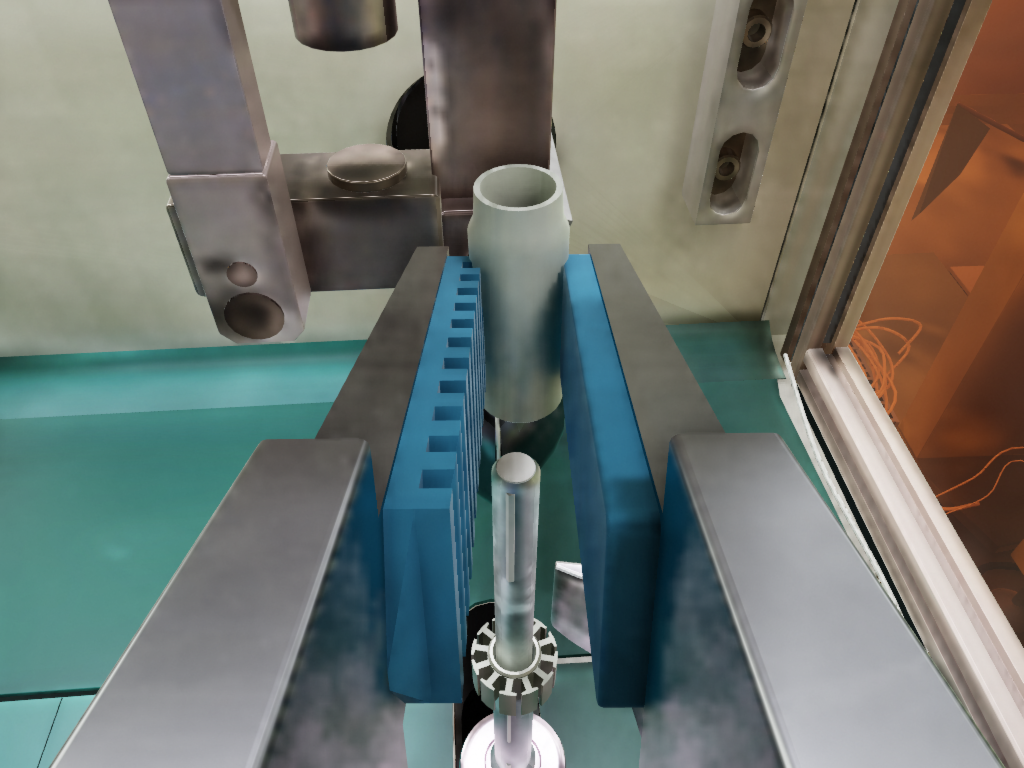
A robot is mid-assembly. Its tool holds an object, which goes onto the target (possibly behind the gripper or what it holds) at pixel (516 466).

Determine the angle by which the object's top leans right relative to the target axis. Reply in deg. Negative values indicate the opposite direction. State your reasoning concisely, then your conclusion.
Lower end at (520, 394)
30 mm back along its center line: (517, 190)
If it were straight, that would be at (523, 190)
The difference has a component of 5.6 px left
At about 9.7 px/mm, that's 5.6 / 9.7 = 0.6 mm
Its top leans asin(0.6 / 30) = 1° that way, so its lower end points right
So: -1
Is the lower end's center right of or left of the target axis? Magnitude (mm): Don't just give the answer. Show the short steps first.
Lower end at (520, 394), target at (516, 466)
Gap along the axis ≈ 17.7 mm
Pushed straight on, it lands at (519, 478)
Its miss has a component of 3.2 px right
Scale that way ≈ 6.76 px/mm
Offset = 3.2 / 6.76 = 0.5 mm
So: right, 0.5 mm
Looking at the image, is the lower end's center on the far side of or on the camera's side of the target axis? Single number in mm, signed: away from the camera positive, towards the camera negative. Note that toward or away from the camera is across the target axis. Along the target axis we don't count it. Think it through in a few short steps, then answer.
Lower end at (520, 394), target at (516, 466)
Gap along the axis ≈ 17.7 mm
Pushed straight on, it lands at (519, 478)
Its miss has a component of 11.8 px towards the camera
Scale that way ≈ 5.31 px/mm
Offset = 11.8 / 5.31 = 2.2 mm
So: -2.2
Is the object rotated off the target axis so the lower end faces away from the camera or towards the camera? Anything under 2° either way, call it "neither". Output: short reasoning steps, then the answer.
Lower end at (520, 394)
30 mm back along its center line: (517, 190)
If it were straight, that would be at (523, 190)
The difference has a component of 0.9 px towards the camera
At about 5.07 px/mm, that's 0.9 / 5.07 = 0.2 mm
Its top leans asin(0.2 / 30) = 0° that way
So: neither
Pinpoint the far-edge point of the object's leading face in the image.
(520, 365)
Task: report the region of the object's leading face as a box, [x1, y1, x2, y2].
[478, 365, 562, 425]
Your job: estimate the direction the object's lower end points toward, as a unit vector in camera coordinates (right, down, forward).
[0.02, 0.71, 0.71]
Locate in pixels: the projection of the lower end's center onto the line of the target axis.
(516, 382)
